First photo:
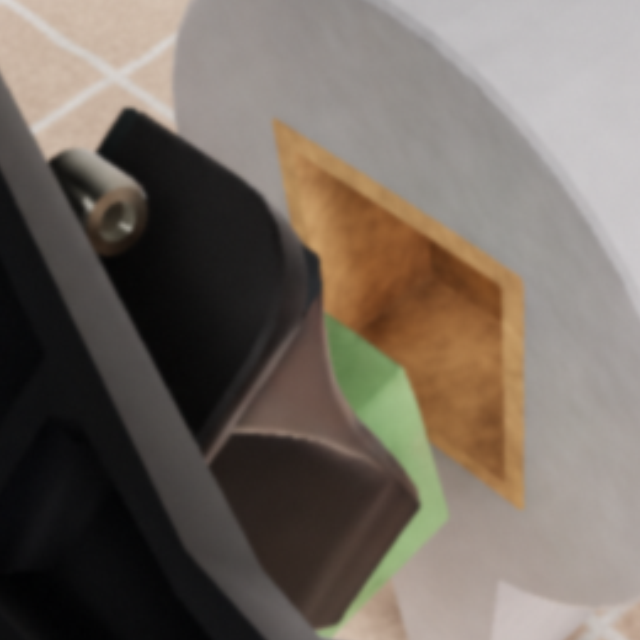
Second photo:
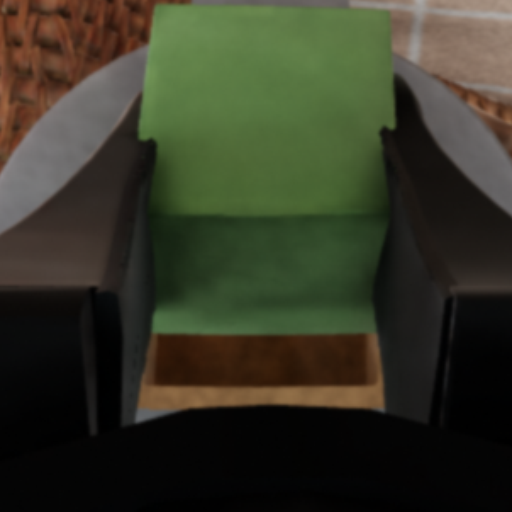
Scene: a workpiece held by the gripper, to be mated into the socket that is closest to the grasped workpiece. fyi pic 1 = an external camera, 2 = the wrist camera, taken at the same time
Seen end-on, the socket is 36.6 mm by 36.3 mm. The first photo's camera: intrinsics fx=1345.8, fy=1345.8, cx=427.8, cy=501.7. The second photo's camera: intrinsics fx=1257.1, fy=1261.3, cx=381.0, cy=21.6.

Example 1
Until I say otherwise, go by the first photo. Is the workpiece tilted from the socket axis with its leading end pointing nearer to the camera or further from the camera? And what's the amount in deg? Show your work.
If it were straight, the workpiece would be seen about 67° from end-on
It's seen about 74° from end-on
Its back end leans 74 - 67 = 7° further from the camera, so its leading end points nearer to the camera
Final answer: 7° nearer

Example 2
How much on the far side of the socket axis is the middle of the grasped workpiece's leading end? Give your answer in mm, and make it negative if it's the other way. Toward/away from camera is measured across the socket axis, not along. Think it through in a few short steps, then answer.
The first photo: leading end at (339, 378), socket at (402, 322)
The second photo: leading end at (269, 234), socket at (265, 272)
Let g be the gap along the axis, d the offset away from the first photo's camera, and s the offset downward in the first photo
s ≈ 1.0 mm
In the first photo it looks 10.6 mm out along the axis: 0.9 g + 0.44 d = 10.6
In the second photo it looks 5.7 mm out along the axis: 0.33 g + 0.76 d + 0.56 s = 5.7
Solving: g = 10.8 mm, d = 2.1 mm
Final answer: 2.1

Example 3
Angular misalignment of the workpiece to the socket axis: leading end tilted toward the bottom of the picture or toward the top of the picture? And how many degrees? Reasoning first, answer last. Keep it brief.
Leading end at (339, 378)
10 mm back along its center line: (284, 431)
If it were straight, that would be at (280, 422)
The difference has a component of 9.7 px toward the bottom of the picture
At about 8.07 px/mm, that's 9.7 / 8.07 = 1.2 mm
Its back end leans asin(1.2 / 10) = 7° that way, so its leading end points toward the top of the picture
Final answer: 7° up

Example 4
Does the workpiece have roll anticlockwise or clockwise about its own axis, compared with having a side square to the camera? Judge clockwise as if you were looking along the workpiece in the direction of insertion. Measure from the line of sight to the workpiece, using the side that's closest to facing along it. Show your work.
Across its leading end, its midline runs from (253, 316) to (433, 446)
Square to the camera, that would run from (247, 281) to (430, 473)
So it's rolled about 35° anticlockwise
Final answer: Anticlockwise

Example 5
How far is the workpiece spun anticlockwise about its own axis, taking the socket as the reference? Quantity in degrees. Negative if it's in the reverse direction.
0

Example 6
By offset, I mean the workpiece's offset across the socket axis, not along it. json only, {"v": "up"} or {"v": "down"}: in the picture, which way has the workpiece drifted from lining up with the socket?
{"v": "down"}

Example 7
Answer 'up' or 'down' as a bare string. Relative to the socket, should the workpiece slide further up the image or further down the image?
up
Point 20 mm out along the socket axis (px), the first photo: (284, 408)
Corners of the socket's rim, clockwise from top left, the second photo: (158, 165), (374, 169), (379, 387), (143, 387)
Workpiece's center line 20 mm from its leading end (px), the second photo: (269, 162)
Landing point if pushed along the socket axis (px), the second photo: (268, 259)
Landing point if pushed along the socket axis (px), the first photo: (402, 332)
